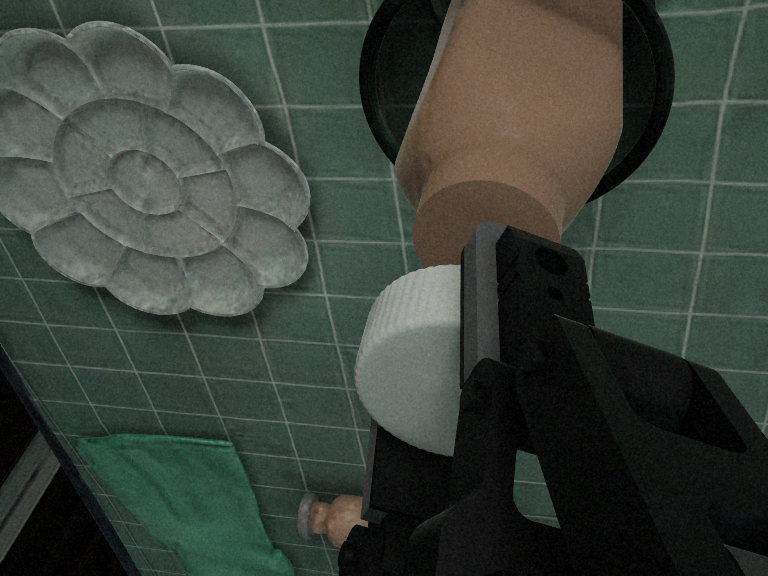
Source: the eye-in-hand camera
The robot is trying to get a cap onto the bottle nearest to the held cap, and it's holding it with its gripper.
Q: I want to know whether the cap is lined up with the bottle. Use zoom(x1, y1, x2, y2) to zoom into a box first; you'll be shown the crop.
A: zoom(280, 130, 610, 460)
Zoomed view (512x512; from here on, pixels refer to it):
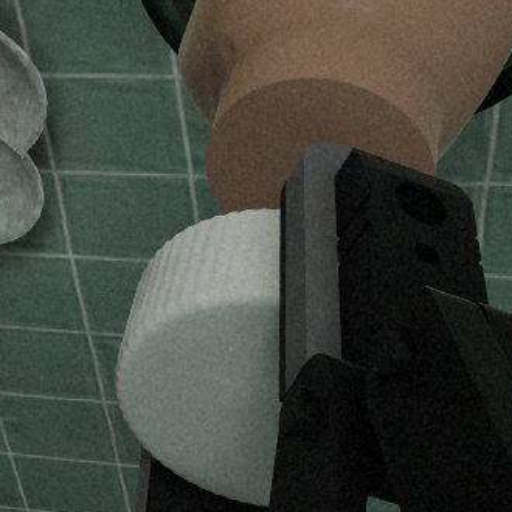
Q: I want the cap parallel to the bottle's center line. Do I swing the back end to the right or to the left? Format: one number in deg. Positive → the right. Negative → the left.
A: -1
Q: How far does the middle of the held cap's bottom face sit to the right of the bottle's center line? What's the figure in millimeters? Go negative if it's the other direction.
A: -0.5
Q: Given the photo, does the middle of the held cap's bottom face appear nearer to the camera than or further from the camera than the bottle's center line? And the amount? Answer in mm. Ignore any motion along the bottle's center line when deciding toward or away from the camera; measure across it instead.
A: 2.1 mm further
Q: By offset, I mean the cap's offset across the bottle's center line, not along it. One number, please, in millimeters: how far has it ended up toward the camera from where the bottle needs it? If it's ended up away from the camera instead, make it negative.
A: -2.1 mm
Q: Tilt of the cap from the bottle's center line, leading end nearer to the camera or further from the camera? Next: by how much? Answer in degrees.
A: 1° further
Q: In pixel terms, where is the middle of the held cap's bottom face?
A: (285,325)
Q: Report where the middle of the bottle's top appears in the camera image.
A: (317,174)
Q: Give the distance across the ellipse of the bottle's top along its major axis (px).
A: 233
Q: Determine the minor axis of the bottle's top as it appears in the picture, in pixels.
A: 179
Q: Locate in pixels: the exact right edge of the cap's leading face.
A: (437,354)
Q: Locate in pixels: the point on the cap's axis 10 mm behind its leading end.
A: (275,379)
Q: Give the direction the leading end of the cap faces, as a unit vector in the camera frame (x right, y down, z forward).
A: [0.20, -0.65, 0.73]
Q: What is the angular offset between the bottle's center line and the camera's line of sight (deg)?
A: 39
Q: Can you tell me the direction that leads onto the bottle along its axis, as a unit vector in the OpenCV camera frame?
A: [0.21, -0.67, 0.71]
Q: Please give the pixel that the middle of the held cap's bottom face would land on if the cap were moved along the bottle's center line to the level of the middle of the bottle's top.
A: (312,184)
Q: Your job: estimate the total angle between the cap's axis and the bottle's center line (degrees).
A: 1
